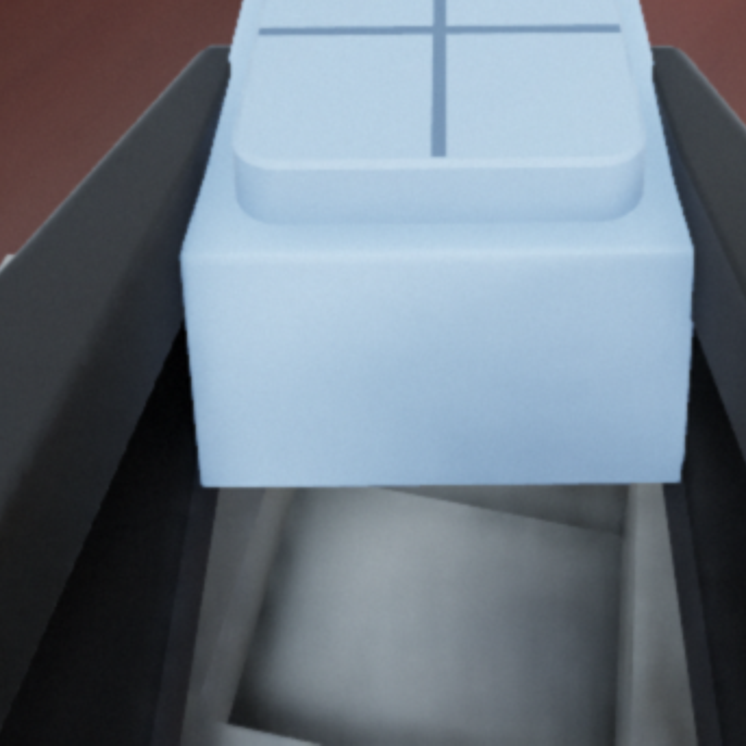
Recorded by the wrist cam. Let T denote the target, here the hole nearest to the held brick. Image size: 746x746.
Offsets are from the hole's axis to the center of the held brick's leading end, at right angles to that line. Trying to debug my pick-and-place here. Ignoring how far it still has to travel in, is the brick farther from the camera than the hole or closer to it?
Closer
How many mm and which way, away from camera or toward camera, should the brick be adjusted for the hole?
2.1 mm away from the camera.
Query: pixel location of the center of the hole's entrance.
(442, 553)
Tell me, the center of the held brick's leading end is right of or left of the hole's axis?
Left
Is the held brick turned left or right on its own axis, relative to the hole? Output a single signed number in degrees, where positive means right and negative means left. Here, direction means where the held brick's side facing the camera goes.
+9
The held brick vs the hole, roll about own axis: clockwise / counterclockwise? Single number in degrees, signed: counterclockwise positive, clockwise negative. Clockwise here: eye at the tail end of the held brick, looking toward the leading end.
+9
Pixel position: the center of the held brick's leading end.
(442, 294)
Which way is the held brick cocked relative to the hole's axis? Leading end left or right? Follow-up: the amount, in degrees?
Right, 4 degrees
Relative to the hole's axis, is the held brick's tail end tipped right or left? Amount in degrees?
Left, 4 degrees
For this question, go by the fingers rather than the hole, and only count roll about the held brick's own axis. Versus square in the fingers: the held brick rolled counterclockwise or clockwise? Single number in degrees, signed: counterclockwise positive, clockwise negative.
+1
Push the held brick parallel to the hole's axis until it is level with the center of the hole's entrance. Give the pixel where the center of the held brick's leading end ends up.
(418, 575)
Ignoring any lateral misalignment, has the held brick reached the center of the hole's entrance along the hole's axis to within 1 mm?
No
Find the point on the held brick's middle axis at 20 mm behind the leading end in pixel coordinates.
(439, 77)
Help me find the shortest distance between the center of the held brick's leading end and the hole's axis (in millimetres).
2.8 mm
